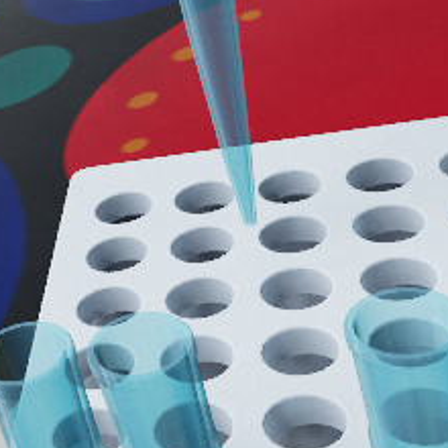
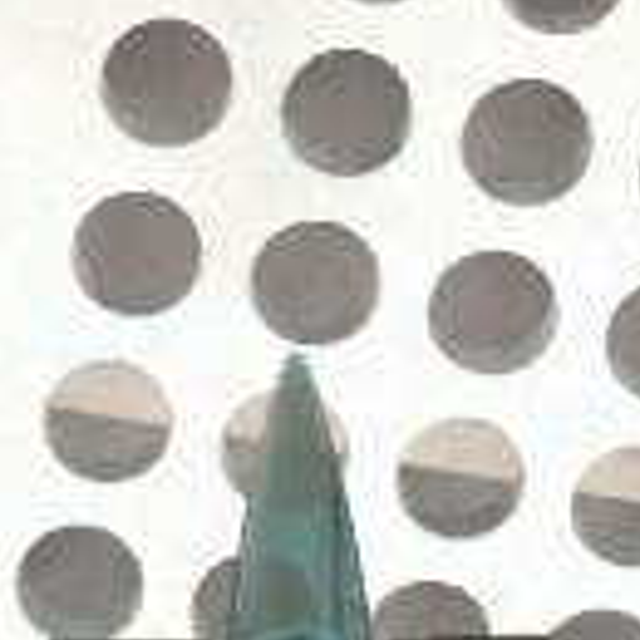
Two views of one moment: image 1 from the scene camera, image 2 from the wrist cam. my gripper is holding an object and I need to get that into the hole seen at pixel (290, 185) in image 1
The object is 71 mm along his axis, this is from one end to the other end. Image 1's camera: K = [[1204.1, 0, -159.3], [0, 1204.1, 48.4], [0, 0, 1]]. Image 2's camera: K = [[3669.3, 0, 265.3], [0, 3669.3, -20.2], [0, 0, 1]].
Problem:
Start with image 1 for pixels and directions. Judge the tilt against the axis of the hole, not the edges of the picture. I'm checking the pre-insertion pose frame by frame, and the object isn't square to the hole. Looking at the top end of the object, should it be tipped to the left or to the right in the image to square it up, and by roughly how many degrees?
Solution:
To the left, about 2°
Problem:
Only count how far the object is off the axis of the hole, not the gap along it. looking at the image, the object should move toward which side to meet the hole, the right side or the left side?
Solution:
the right side
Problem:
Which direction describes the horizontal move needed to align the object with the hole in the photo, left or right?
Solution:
Right
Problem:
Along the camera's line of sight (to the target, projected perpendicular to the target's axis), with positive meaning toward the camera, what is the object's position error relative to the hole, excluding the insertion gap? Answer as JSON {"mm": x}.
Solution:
{"mm": 9.6}
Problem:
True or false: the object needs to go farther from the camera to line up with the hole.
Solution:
True
